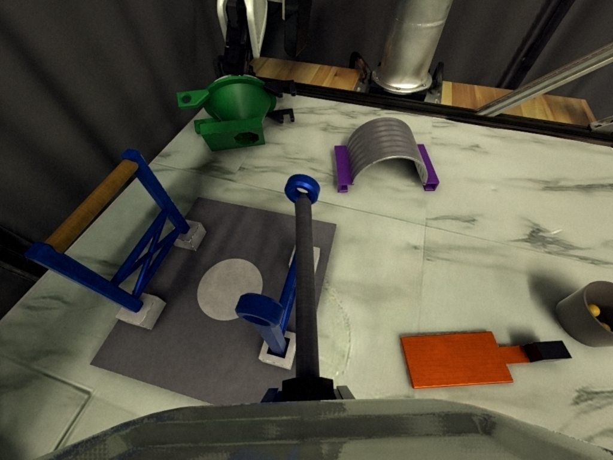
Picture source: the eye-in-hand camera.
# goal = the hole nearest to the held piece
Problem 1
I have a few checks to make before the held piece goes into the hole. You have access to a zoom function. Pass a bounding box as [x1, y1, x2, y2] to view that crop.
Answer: [240, 140, 340, 240]
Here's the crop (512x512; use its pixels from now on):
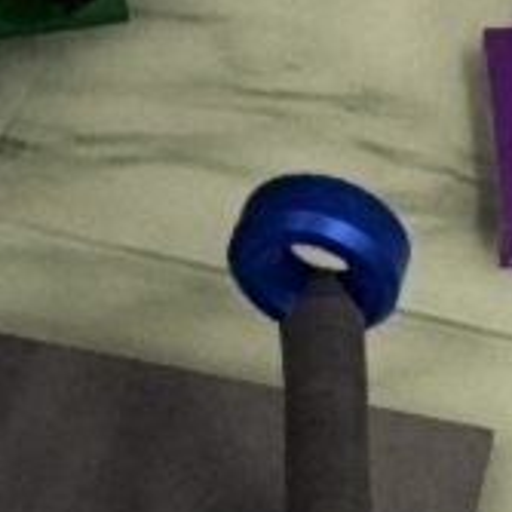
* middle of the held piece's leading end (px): (323, 278)
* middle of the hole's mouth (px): (309, 285)
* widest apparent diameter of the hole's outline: 105 px
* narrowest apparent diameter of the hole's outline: 67 px
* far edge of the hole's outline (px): (298, 316)
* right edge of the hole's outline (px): (359, 303)
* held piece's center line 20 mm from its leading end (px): (325, 380)
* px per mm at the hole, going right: 6.4
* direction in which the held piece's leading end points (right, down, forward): [-0.03, -0.81, 0.58]
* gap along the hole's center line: 1.7 mm
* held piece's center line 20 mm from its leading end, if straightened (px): (288, 379)
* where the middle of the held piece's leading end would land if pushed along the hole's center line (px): (326, 270)
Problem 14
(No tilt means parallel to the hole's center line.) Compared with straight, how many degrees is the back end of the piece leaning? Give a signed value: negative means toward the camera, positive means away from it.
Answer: -6°
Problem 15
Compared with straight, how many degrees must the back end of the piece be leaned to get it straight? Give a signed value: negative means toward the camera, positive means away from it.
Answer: +6°
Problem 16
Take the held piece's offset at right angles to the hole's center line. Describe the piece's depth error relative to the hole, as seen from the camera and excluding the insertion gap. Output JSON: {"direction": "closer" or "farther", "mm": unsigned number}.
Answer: {"direction": "closer", "mm": 4.7}
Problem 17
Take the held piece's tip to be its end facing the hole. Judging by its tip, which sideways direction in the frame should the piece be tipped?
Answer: Right
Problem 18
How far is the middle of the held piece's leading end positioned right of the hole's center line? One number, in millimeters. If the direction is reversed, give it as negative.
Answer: 1.7
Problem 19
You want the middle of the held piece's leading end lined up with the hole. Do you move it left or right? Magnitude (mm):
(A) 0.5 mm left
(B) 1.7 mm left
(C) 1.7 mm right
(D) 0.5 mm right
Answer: B
